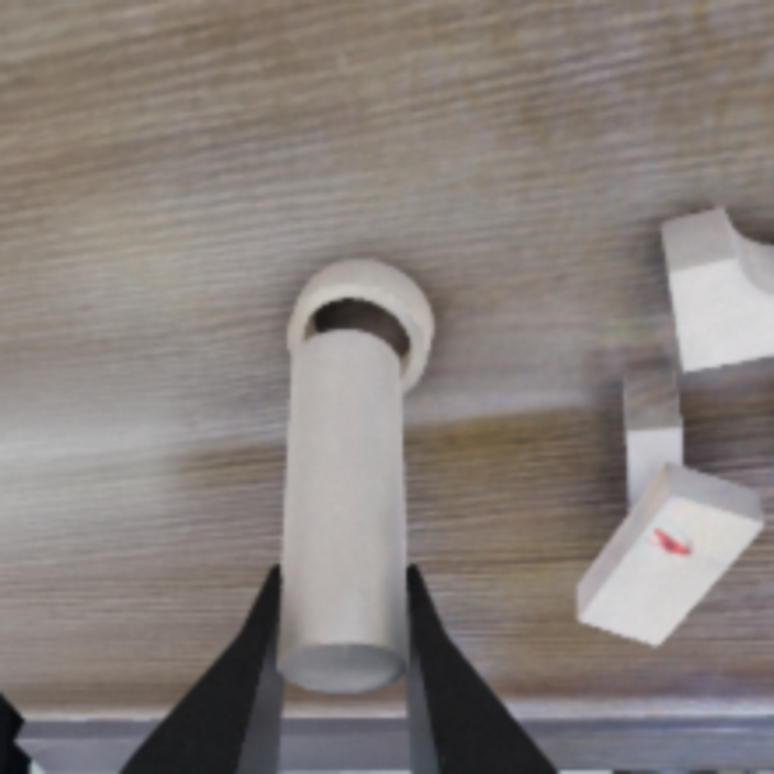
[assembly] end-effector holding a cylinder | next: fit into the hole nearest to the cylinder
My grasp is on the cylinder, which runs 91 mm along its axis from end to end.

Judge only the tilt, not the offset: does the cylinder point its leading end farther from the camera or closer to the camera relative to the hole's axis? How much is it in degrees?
10° closer
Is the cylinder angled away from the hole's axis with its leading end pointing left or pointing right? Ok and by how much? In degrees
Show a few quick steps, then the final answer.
Leading end at (346, 368)
50 mm back along its center line: (345, 517)
If it were straight, that would be at (305, 484)
The difference has a component of 49.6 px right
At about 4.06 px/mm, that's 49.6 / 4.06 = 12.2 mm
Its rear end leans asin(12.2 / 50) = 14° that way, so its leading end points left
So: 14° left
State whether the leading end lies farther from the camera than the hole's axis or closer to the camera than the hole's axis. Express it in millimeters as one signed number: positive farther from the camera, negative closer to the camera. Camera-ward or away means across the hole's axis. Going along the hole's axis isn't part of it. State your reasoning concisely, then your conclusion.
Leading end at (346, 368), hole at (356, 348)
Gap along the axis ≈ 13.4 mm
Pushed straight in, it lands at (355, 342)
Its miss has a component of 4.7 px closer to the camera
Scale that way ≈ 2.85 px/mm
Offset = 4.7 / 2.85 = 1.6 mm
So: -1.6
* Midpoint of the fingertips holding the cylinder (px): (350, 584)
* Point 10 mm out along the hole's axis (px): (349, 367)
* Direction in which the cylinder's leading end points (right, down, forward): [-0.03, -0.85, 0.52]
